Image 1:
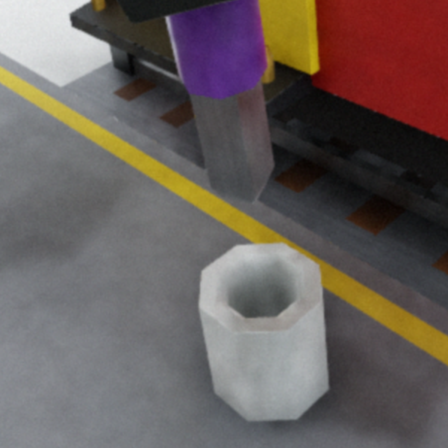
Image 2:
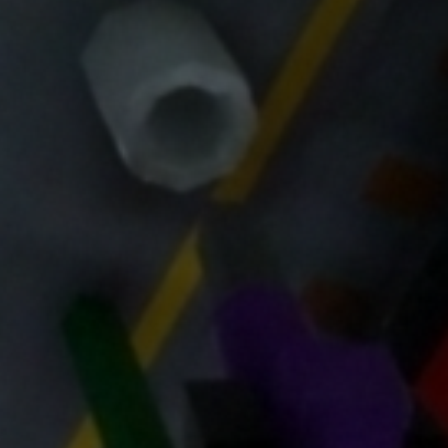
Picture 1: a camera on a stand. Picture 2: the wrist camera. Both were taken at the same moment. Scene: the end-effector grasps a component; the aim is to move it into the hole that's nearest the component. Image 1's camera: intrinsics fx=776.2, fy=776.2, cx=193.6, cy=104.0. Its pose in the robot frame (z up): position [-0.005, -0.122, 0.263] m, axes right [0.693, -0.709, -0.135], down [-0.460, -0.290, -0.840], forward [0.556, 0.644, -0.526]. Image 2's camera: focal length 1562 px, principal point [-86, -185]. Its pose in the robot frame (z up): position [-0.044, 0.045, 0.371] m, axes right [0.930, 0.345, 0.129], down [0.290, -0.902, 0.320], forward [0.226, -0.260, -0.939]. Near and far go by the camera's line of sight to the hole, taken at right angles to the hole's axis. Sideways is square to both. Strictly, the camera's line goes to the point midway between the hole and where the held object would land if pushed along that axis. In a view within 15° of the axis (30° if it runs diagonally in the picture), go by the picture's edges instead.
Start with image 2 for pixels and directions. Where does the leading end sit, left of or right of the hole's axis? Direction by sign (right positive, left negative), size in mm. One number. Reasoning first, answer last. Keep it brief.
Leading end at [222, 215], hole at [188, 127]
Gap along the axis ≈ 24.0 mm
Pushed straight in, it lands at [175, 131]
Its miss has a component of 13.5 px left
Scale that way ≈ 6.31 px/mm
Offset = 13.5 / 6.31 = 2.1 mm
Final answer: -2.1
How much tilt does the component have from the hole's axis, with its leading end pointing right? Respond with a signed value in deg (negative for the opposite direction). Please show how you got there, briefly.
Leading end at [222, 215]
30 mm back along its center line: [268, 352]
If it were straight, that would be at [297, 349]
The difference has a component of 26.3 px left
At about 7.93 px/mm, that's 26.3 / 7.93 = 3.3 mm
Its rear end leans asin(3.3 / 30) = 6° that way, so its leading end points right
Final answer: 6
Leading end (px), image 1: [245, 189]
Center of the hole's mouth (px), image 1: [260, 284]
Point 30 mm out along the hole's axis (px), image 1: [243, 151]
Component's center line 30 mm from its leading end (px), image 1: [216, 38]
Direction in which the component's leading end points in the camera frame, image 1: [0.17, 0.77, 0.62]
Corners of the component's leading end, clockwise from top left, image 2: [202, 194], [249, 197], [242, 237], [195, 234]
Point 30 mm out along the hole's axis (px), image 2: [251, 235]
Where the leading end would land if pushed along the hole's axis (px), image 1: [258, 293]
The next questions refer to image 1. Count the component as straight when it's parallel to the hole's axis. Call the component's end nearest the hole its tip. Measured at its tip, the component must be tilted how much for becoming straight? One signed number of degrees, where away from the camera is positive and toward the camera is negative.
-7°
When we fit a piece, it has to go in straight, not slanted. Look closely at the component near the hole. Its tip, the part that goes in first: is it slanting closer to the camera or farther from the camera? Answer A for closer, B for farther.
B
